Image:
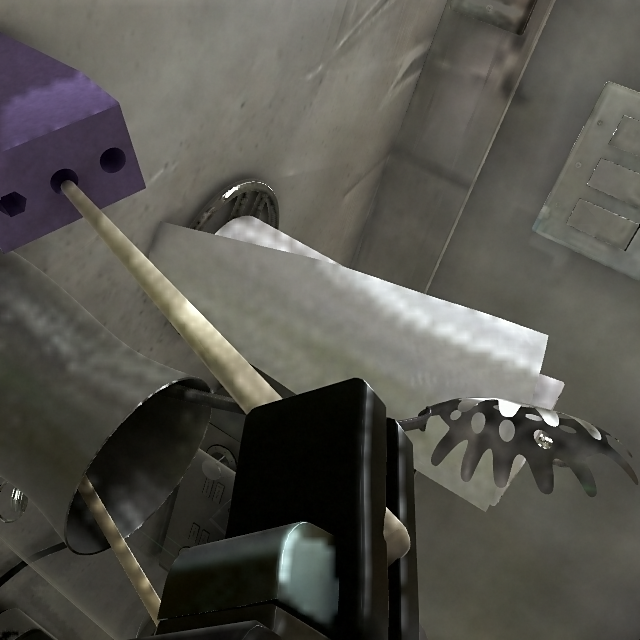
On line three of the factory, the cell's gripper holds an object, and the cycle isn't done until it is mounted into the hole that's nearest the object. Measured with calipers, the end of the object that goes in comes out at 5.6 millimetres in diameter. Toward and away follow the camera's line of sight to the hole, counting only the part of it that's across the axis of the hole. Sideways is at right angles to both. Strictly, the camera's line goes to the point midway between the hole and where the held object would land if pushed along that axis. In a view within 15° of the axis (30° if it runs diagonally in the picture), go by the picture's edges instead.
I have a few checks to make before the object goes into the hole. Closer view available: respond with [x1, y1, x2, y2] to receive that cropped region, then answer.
[20, 140, 120, 240]
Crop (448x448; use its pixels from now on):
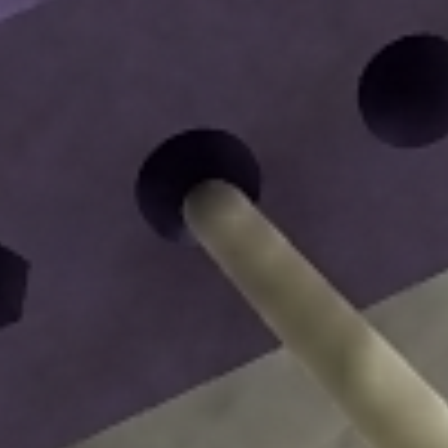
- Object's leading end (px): (212, 207)
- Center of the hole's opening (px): (199, 187)
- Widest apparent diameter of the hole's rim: 128 px
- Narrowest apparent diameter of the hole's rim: 113 px
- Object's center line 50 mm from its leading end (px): (341, 352)
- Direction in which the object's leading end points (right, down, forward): [-0.49, -0.37, 0.79]
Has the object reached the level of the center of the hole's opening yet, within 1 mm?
Yes
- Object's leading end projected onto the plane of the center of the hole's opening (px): (208, 203)
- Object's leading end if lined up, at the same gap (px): (203, 191)
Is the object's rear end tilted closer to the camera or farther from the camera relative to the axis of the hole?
Closer
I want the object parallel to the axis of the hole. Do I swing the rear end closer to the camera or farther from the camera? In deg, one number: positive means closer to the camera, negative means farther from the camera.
-17
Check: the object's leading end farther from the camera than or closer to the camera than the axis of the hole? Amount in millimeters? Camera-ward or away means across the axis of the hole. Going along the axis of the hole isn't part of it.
Farther, 1.7 mm
